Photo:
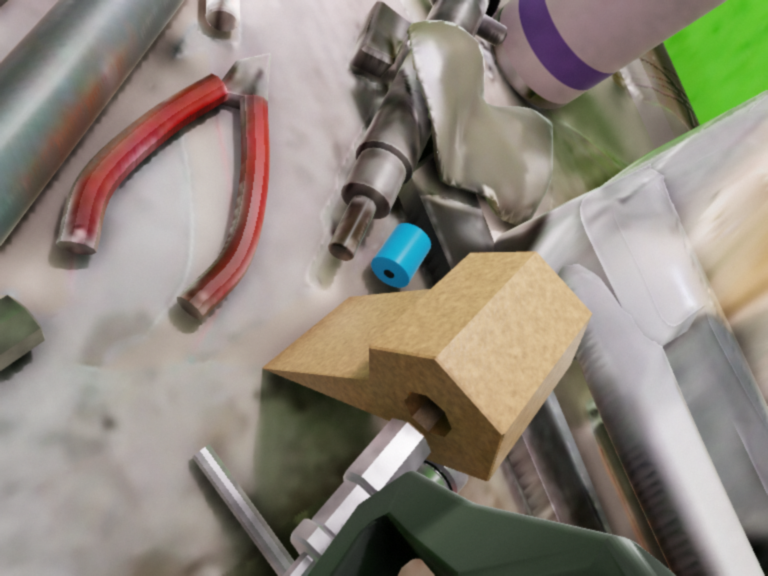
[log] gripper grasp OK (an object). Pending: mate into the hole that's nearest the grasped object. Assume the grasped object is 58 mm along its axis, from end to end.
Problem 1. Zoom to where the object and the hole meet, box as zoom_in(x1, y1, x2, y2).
zoom_in(190, 276, 490, 576)
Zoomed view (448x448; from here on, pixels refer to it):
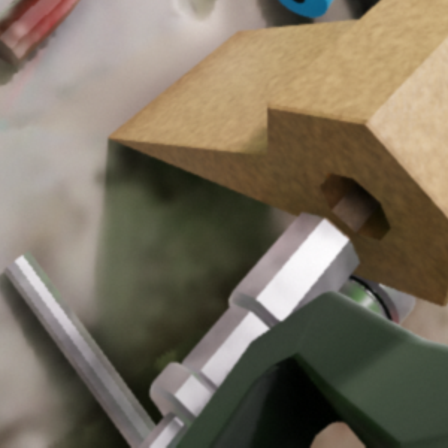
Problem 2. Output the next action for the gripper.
Move the object 3.3 mm nearer to the camera. Then guide it straight in.
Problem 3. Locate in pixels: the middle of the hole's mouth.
(354, 206)
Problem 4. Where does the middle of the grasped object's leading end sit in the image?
(329, 239)
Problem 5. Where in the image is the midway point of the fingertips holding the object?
(300, 326)
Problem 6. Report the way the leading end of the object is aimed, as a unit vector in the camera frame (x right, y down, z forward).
[0.61, -0.55, 0.57]
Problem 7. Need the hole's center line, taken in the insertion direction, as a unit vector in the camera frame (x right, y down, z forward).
[0.63, -0.53, 0.56]
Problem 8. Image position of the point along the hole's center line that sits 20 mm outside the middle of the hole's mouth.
(271, 301)
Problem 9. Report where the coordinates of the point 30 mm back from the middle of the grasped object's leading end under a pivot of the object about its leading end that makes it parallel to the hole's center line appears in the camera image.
(193, 394)
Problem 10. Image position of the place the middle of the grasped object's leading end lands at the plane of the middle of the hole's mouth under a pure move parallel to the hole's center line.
(349, 216)
